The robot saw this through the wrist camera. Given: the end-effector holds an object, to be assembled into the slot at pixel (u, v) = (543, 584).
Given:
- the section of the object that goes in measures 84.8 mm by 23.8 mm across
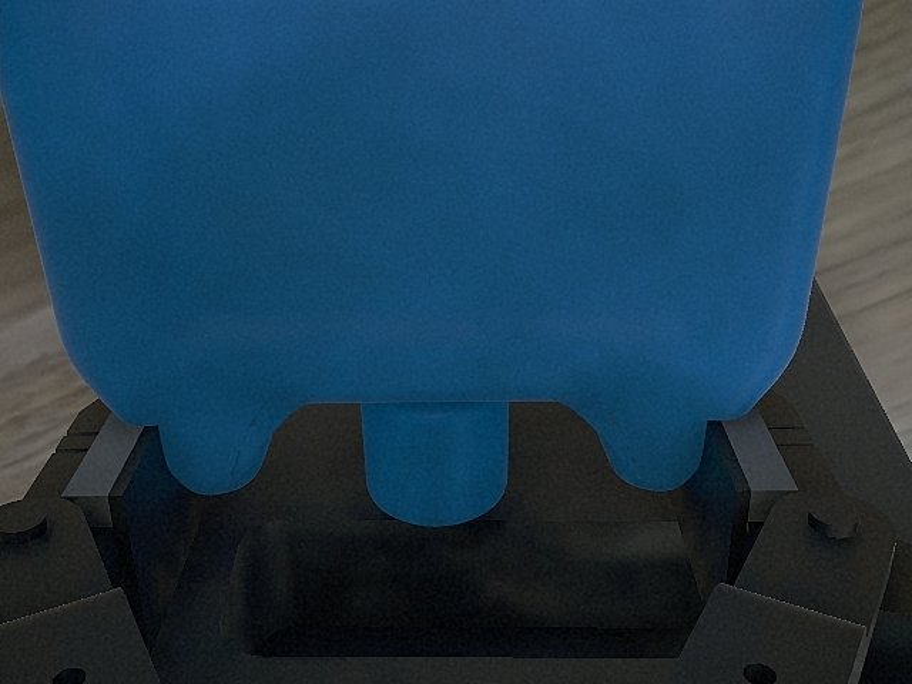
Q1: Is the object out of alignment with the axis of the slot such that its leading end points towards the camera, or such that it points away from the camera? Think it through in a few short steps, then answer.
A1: If it were straight, the object would be seen about 48° from end-on
It's seen about 51° from end-on
Its back end leans 51 - 48 = 3° away from the camera, so its leading end points towards the camera
Final answer: towards
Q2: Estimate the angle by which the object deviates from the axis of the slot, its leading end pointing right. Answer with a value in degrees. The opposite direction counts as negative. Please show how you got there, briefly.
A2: Leading end at [437, 483]
50 mm back along its center line: [428, 138]
If it were straight, that would be at [433, 147]
The difference has a component of 6.7 px left
At about 8.89 px/mm, that's 6.7 / 8.89 = 0.8 mm
Its back end leans asin(0.8 / 50) = 1° that way, so its leading end points right
Final answer: 1
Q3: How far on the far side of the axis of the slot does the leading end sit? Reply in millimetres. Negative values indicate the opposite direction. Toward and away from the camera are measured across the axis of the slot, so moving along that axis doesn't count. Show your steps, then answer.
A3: Leading end at [437, 483], slot at [543, 584]
Gap along the axis ≈ 10.0 mm
Pushed straight in, it lands at [437, 535]
Its miss has a component of 45.6 px away from the camera
Scale that way ≈ 5.27 px/mm
Offset = 45.6 / 5.27 = 8.7 mm
Final answer: 8.7
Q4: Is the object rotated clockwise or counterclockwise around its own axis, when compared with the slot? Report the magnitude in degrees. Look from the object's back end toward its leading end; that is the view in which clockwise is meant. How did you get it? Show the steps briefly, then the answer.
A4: Across its leading end, its midline runs from [366, 483] to [507, 482]
Matched to the slot, that would run from [366, 483] to [507, 482]
So it's rolled about 0°
Final answer: 0 degrees
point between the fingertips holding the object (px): [437, 415]
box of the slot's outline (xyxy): [219, 519, 870, 659]
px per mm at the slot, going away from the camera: 5.6
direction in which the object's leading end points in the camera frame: [0.01, 0.85, 0.53]
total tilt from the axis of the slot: 3 degrees
